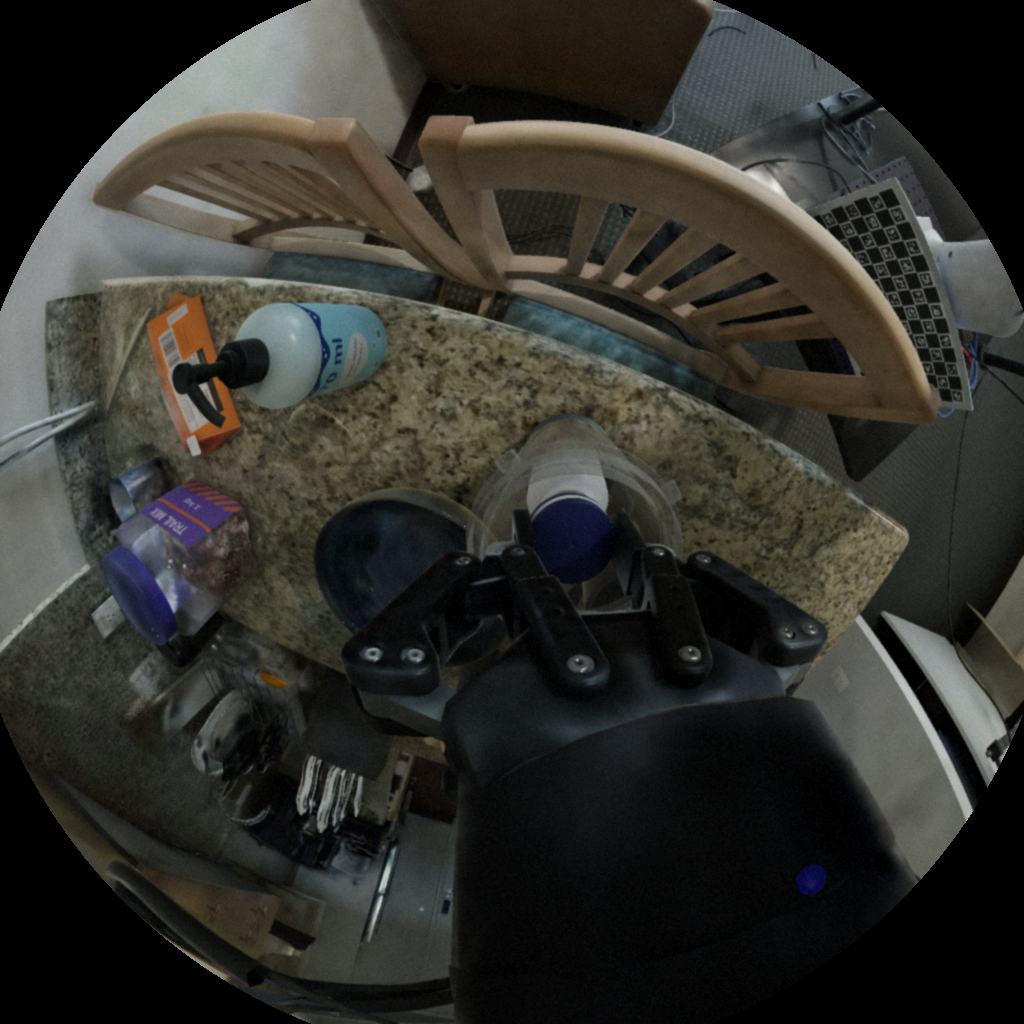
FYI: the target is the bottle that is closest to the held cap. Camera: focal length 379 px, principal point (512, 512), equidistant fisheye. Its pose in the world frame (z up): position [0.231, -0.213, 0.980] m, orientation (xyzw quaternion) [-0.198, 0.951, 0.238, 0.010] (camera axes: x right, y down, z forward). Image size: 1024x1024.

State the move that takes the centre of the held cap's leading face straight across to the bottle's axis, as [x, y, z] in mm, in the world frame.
[-4.6, 7.5, 0.0]
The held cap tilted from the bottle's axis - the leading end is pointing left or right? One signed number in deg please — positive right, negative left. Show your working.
Leading end at (568, 534)
10 mm back along its center line: (571, 541)
If it were straight, that would be at (568, 545)
The difference has a component of 3.1 px right
At about 2.25 px/mm, that's 3.1 / 2.25 = 1.4 mm
Its tail end leans asin(1.4 / 10) = 8° that way, so its leading end points left
Final answer: -8
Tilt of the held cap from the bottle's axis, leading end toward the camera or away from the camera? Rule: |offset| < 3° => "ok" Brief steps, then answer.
Leading end at (568, 534)
10 mm back along its center line: (571, 541)
If it were straight, that would be at (568, 545)
The difference has a component of 3.1 px toward the camera
At about 1.93 px/mm, that's 3.1 / 1.93 = 1.6 mm
Its tail end leans asin(1.6 / 10) = 9° that way, so its leading end points away from the camera
Final answer: away
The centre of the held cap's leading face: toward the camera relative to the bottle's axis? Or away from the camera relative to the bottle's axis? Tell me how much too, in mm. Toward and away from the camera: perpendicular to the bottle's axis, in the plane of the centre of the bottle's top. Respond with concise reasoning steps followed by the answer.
Leading end at (568, 534), bottle at (568, 515)
Gap along the axis ≈ 36.1 mm
Pushed straight on, it lands at (567, 501)
Its miss has a component of 14.2 px toward the camera
Scale that way ≈ 1.61 px/mm
Offset = 14.2 / 1.61 = 8.8 mm
Final answer: 8.8 mm toward
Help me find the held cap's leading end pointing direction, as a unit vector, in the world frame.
[0.05, 0.21, -0.98]
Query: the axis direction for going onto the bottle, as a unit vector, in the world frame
[0.00, 0.00, -1.00]
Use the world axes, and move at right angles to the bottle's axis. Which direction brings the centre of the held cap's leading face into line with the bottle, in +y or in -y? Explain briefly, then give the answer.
Move right ≈ 0.5 mm, along [-0.88, -0.47, 0.00]
Move away from the camera ≈ 8.8 mm, along [-0.47, 0.88, 0.00]
y: 0.5 × -0.47 + 8.8 × 0.88 = 7.5 mm
Final answer: +y
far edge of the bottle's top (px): (569, 539)
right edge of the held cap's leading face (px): (609, 530)
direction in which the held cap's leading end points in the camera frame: [-0.01, -0.29, 0.96]
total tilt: 12°
